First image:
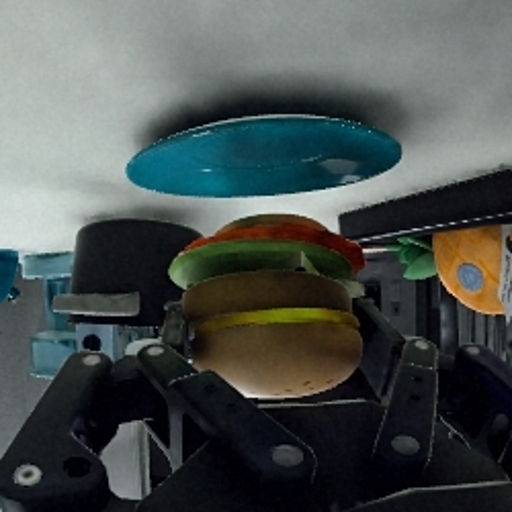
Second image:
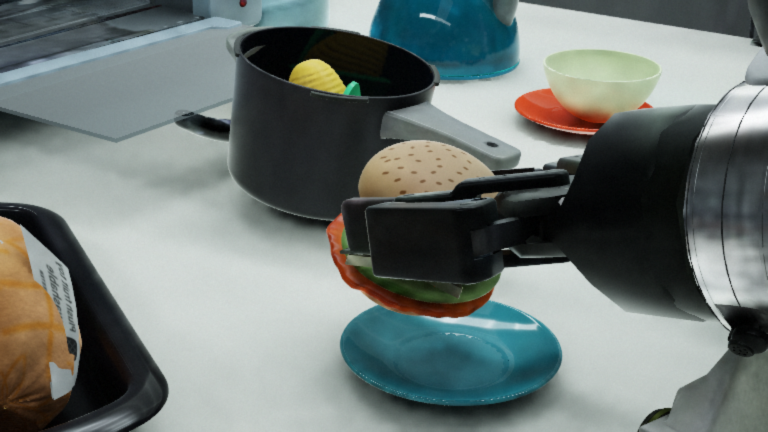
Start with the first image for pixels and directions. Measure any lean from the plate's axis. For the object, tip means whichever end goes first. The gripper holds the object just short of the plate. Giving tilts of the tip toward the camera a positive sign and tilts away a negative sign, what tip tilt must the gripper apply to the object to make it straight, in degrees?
+19°
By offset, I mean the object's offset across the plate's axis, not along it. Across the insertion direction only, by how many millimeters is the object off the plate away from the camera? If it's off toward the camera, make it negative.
+29.5 mm
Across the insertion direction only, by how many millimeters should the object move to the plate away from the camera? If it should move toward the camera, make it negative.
-29.5 mm
